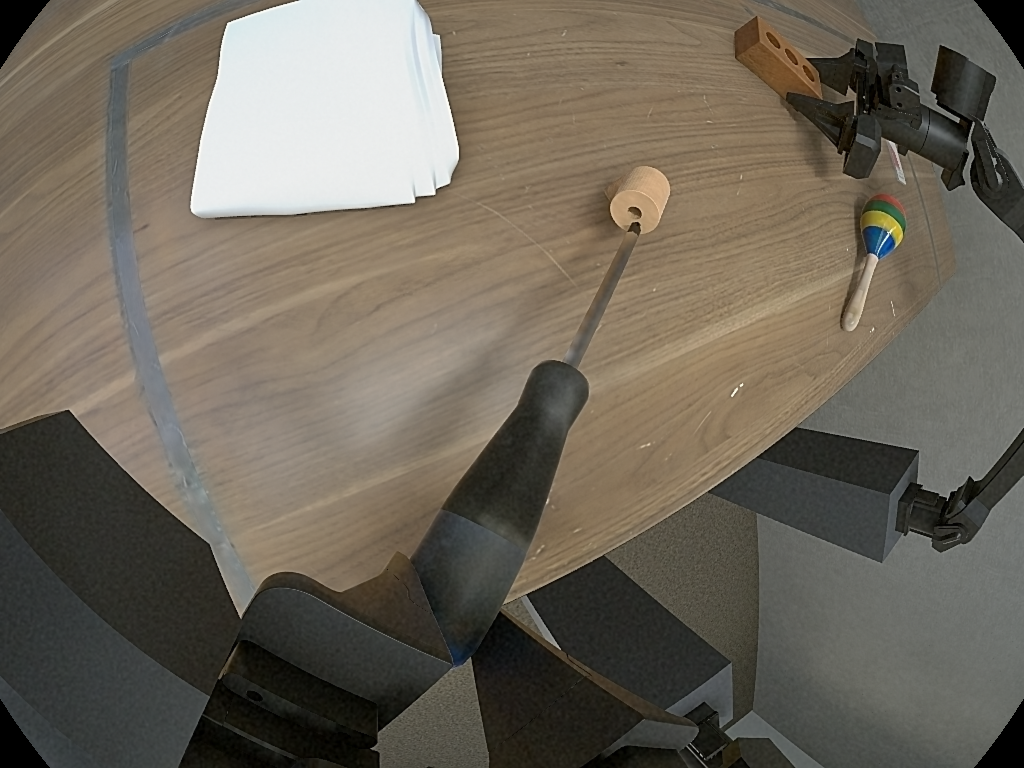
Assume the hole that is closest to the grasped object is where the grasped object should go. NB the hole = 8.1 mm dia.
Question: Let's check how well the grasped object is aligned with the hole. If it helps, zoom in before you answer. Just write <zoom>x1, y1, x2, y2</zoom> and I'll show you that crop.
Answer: <zoom>590, 190, 690, 290</zoom>
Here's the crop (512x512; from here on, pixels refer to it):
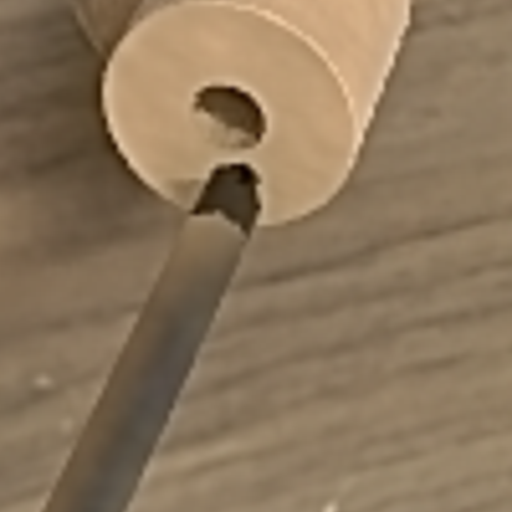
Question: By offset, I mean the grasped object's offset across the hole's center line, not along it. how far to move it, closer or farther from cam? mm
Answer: closer, 5 mm
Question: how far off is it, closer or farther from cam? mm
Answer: farther, 5 mm
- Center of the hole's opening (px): (227,117)
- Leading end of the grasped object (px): (245,171)
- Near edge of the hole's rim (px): (241,89)
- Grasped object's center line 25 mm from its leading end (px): (184,301)
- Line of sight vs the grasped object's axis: 35°
